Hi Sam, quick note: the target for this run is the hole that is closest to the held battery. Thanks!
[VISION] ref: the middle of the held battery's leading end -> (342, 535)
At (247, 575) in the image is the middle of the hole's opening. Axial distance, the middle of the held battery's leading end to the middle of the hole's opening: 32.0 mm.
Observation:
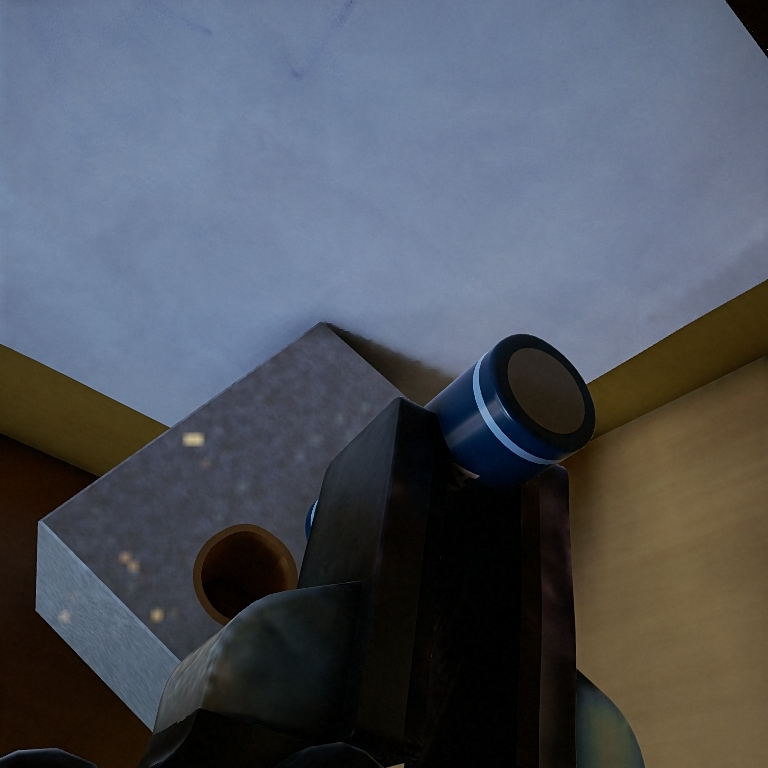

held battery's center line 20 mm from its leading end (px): (409, 485)
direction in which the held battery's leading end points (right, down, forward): [-0.49, 0.49, 0.72]
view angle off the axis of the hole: 24 deg
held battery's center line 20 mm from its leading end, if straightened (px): (390, 475)
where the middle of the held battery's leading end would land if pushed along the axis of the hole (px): (287, 605)

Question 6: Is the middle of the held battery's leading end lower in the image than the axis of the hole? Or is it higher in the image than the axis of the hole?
lower

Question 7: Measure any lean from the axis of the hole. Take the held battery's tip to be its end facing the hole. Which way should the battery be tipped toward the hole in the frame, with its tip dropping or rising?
dropping

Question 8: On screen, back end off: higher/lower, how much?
Lower, 2°

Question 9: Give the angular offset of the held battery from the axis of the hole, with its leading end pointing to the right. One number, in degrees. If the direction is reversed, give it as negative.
-8
